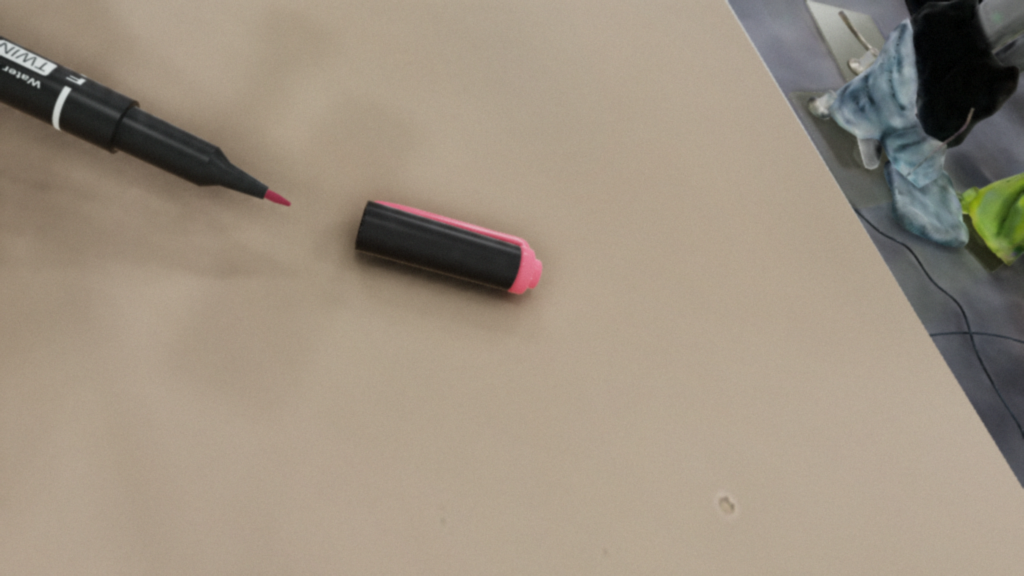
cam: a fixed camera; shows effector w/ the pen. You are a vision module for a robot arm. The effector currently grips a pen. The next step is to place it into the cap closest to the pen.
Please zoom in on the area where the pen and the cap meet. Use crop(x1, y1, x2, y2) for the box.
crop(110, 60, 430, 380)
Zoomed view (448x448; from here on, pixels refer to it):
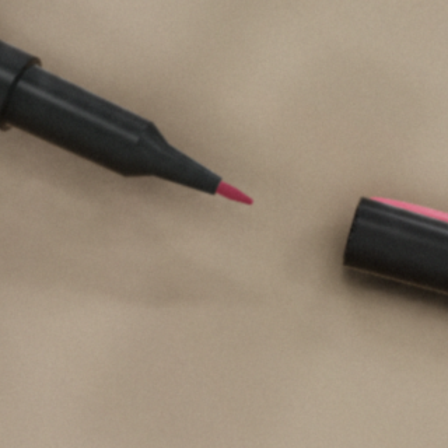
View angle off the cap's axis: 88 degrees

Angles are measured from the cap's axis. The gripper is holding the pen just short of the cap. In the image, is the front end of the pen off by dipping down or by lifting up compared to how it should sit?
down

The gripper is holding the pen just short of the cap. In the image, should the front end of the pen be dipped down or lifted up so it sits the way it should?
up
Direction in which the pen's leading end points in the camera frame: [0.87, 0.41, 0.28]
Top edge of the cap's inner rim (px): (359,201)
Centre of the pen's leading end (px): (253,203)
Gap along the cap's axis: 14 mm

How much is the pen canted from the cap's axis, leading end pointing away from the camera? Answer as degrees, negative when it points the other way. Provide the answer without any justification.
+1

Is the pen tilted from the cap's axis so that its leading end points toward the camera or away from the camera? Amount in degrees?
Away, 1 degree
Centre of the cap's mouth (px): (351,230)
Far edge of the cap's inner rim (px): (350,230)
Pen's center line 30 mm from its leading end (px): (30,99)
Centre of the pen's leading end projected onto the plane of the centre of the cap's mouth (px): (352,231)

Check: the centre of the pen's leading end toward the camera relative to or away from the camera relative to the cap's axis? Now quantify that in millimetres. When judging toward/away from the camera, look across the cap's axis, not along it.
Unclear from this view: somewhere between 23 mm toward and 1 mm toward. I'd look again from closer, or from another side.
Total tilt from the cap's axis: 10 degrees
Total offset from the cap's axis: 4 mm
